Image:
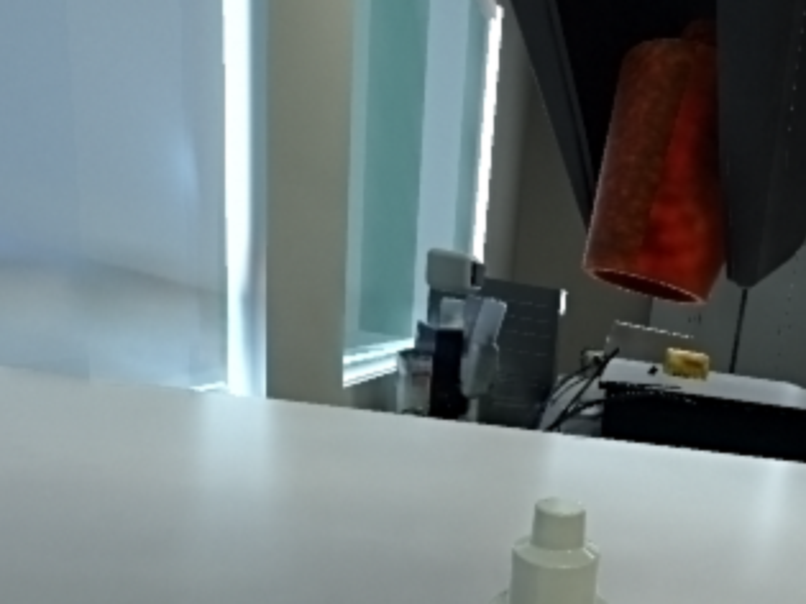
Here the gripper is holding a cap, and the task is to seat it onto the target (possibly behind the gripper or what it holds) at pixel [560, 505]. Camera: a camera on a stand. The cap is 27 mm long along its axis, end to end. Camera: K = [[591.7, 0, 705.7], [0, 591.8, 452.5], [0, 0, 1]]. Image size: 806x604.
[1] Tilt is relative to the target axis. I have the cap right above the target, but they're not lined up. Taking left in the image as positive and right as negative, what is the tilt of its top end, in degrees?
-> -6°
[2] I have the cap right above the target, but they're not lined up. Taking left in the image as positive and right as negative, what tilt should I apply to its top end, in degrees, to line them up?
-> 6°
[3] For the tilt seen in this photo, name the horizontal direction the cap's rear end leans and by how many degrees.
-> Right, 6°
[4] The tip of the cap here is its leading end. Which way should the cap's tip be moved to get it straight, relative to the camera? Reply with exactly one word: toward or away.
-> away
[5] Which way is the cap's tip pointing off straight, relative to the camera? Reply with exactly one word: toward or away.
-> toward
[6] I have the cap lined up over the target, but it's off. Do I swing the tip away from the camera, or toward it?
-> Away from the camera.
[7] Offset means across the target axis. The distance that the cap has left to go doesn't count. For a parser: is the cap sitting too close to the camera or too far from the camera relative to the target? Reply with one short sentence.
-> It is too close to the camera.
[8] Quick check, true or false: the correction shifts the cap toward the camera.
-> False
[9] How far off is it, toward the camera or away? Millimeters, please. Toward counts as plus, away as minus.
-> +7.2 mm
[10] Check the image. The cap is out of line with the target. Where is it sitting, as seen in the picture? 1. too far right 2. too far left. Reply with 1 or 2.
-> 1
